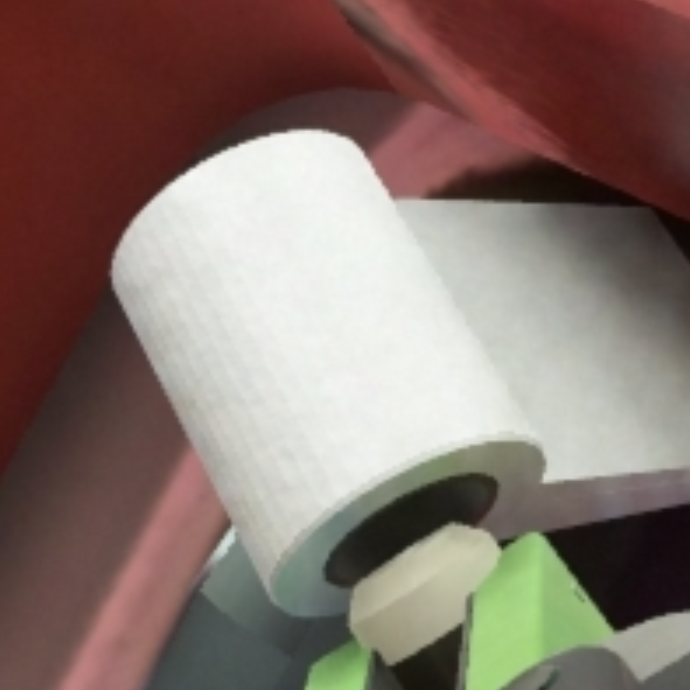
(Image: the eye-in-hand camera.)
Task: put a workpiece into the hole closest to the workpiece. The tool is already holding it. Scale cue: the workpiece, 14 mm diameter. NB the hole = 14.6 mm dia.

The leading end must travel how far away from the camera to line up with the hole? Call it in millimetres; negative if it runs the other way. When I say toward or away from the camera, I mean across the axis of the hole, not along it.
2
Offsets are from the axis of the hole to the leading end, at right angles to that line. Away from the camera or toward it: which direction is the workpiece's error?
Toward the camera.
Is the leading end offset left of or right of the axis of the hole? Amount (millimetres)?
Left, 2 mm
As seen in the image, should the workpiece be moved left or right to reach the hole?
Right
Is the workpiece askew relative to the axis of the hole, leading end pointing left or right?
Left
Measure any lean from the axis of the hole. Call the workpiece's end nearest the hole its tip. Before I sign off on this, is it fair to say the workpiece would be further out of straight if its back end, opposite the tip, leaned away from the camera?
Yes
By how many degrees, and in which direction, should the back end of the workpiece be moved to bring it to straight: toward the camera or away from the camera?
23°, toward the camera
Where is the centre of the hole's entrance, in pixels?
[412, 531]
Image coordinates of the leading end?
[403, 555]
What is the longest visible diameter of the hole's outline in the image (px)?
171 px
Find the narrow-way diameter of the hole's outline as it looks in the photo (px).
60 px
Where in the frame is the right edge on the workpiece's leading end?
[467, 514]
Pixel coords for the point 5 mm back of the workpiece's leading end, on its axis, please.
[436, 606]
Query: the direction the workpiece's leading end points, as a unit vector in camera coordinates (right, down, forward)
[-0.54, -0.83, 0.13]
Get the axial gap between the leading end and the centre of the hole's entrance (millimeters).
2 mm
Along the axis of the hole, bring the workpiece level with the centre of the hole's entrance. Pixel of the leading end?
[390, 532]
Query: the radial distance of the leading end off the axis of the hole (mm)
3 mm
